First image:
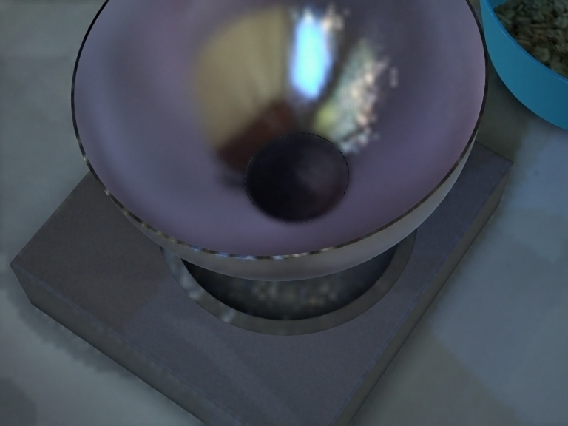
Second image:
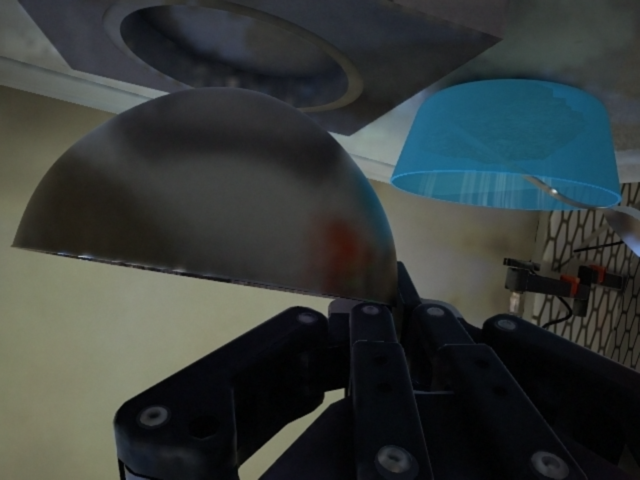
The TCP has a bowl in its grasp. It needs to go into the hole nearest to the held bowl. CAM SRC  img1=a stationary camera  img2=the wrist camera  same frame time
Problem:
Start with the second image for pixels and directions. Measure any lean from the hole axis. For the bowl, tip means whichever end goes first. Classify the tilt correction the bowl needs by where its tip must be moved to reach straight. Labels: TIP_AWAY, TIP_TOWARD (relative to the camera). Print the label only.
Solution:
TIP_TOWARD
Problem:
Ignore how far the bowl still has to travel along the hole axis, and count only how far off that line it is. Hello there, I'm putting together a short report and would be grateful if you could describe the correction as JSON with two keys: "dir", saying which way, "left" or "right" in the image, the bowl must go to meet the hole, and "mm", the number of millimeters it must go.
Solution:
{"dir": "left", "mm": 7.1}
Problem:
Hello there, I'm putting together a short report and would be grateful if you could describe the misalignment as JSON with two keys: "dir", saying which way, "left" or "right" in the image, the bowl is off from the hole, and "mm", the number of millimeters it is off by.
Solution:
{"dir": "right", "mm": 7.1}
